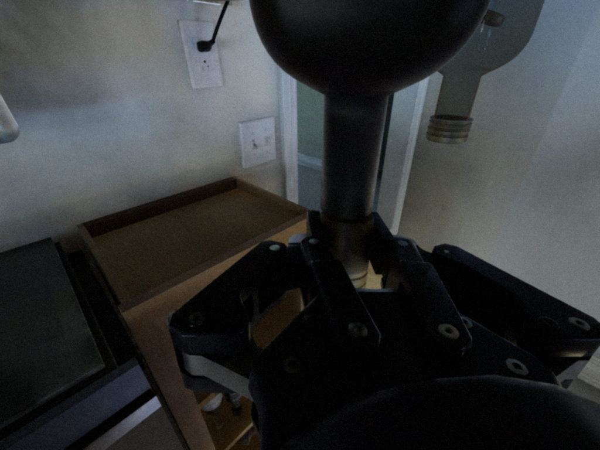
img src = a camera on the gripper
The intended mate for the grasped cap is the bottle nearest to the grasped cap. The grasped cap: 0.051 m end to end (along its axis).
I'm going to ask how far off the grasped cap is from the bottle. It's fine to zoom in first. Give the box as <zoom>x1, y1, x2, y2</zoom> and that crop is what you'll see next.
<zoom>300, 180, 400, 280</zoom>
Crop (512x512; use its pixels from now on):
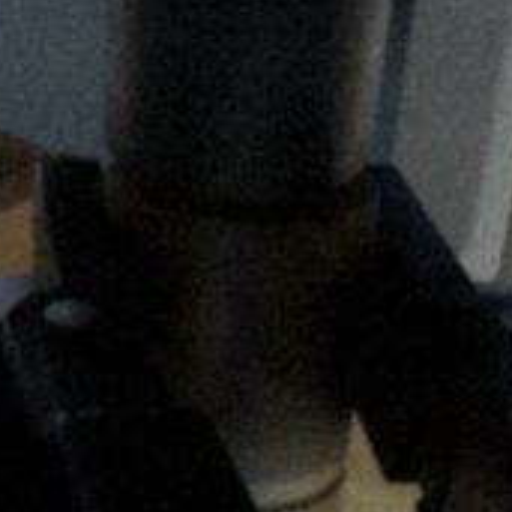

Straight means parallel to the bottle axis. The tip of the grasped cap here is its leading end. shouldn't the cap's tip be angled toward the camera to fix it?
yes

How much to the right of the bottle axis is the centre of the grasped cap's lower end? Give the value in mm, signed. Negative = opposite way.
+1.0

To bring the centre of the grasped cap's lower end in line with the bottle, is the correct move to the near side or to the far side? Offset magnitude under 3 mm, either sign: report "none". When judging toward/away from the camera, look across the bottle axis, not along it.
none
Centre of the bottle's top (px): (235, 137)
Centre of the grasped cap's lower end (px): (240, 176)
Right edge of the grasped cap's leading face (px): (379, 189)
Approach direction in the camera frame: [-0.01, -0.86, -0.51]
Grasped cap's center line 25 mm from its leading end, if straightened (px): (224, 359)
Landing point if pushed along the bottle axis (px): (244, 139)
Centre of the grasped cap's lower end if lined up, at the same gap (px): (232, 174)
